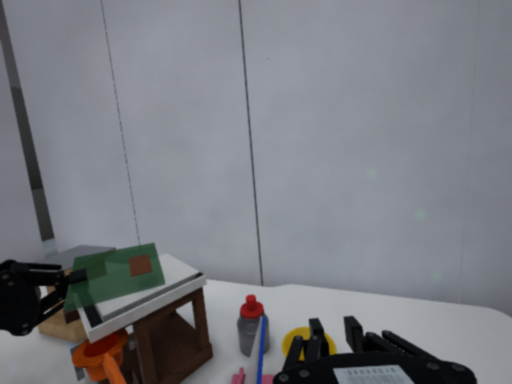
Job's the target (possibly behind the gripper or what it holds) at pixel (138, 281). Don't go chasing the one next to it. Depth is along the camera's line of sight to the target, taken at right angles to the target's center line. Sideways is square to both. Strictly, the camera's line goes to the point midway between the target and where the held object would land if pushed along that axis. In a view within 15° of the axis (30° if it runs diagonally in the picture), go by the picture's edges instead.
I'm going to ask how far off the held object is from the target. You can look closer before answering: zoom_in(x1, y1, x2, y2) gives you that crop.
zoom_in(0, 84, 300, 384)
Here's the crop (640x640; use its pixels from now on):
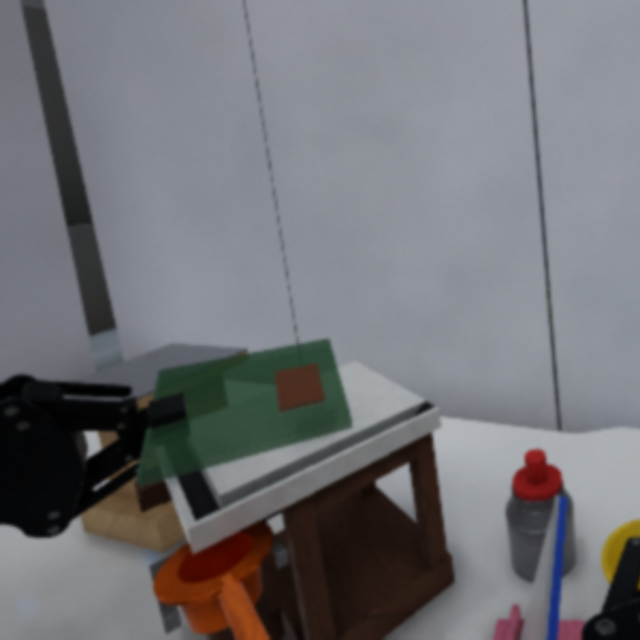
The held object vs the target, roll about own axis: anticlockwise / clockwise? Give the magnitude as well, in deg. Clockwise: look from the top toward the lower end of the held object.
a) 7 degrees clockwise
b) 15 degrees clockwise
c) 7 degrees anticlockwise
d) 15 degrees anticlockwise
b
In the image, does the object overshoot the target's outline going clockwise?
Yes.
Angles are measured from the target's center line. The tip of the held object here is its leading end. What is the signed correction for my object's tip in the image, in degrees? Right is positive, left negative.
2°
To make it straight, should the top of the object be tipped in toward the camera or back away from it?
It should be tipped 16 degrees back away from the camera.
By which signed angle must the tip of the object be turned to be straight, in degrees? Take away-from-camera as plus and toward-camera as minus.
-16°
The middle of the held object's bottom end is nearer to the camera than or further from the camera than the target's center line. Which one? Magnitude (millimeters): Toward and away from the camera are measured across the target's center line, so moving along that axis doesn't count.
Unclear from this view: probably between 21 mm nearer and 6 mm nearer. I'd look again from closer, or from another side.
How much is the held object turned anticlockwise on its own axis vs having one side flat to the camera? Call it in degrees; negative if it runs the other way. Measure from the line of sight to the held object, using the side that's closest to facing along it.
-3
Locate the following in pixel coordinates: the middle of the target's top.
(295, 420)
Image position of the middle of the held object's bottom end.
(253, 402)
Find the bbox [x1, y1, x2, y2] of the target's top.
[149, 360, 440, 529]
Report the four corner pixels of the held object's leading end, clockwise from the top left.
(160, 378), (329, 345), (352, 428), (138, 487)
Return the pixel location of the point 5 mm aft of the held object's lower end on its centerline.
(252, 396)
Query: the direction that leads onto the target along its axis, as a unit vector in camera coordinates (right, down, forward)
[0.08, 0.98, 0.15]
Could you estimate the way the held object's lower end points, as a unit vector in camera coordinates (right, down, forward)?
[-0.10, 0.93, 0.36]
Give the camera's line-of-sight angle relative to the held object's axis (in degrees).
52 degrees
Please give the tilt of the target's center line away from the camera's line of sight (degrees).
66 degrees
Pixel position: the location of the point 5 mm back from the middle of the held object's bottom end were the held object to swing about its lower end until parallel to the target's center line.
(251, 395)
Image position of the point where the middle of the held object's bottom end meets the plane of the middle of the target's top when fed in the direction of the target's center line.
(260, 442)
